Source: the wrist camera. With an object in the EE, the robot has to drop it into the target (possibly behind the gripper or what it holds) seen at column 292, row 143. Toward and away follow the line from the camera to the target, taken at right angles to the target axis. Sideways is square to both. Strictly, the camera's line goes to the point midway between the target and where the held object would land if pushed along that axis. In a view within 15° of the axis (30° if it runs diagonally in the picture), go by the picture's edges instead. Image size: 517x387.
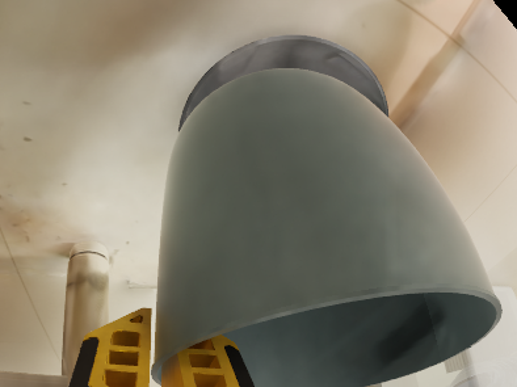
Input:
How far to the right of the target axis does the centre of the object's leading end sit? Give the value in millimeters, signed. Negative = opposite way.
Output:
-16
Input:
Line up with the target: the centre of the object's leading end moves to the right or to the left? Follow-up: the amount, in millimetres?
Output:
Right, 16 mm
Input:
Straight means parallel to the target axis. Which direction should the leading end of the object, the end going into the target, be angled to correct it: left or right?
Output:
left
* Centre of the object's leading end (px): [281, 164]
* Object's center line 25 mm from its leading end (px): [289, 189]
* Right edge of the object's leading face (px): [377, 127]
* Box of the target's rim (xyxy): [182, 39, 385, 215]
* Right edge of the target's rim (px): [385, 100]
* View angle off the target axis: 42°
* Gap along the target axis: 26 mm
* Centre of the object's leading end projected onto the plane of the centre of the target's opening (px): [269, 143]
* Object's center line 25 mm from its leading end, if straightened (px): [292, 188]
